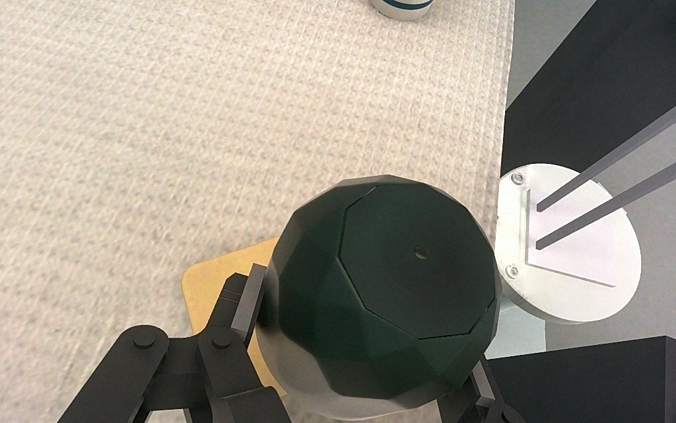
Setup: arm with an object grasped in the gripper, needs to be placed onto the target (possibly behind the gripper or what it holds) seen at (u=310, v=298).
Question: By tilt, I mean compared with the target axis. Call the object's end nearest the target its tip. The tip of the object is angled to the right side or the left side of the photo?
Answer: It is angled to the left side.
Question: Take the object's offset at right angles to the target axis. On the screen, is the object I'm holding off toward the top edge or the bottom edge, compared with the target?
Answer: bottom
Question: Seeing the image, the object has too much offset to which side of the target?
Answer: The right
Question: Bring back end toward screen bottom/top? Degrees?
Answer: Toward screen bottom, 6°
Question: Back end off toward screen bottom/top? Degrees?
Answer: Toward screen top, 6°
